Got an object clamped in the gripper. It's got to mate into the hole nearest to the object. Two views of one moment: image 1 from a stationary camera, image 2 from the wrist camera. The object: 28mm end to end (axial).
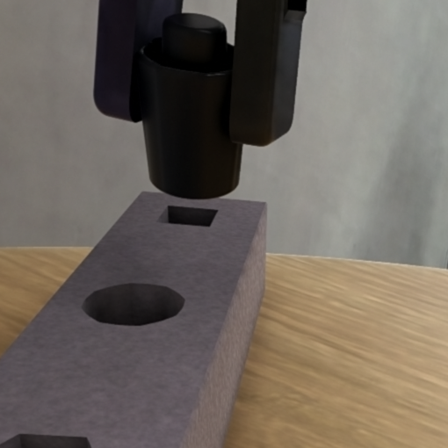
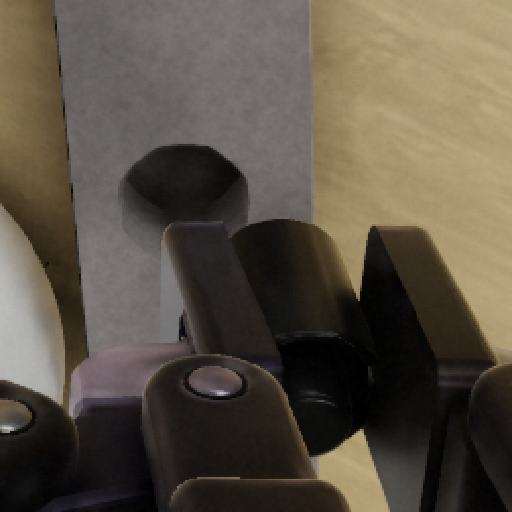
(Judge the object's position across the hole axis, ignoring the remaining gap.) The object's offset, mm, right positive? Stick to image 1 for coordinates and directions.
11.4 mm
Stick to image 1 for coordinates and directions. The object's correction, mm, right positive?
-11.4 mm
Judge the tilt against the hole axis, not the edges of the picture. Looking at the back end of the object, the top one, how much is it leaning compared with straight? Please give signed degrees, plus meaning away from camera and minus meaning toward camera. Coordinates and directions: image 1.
-10.5°
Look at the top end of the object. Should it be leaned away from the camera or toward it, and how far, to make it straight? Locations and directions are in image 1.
Away from the camera, 10.5 degrees
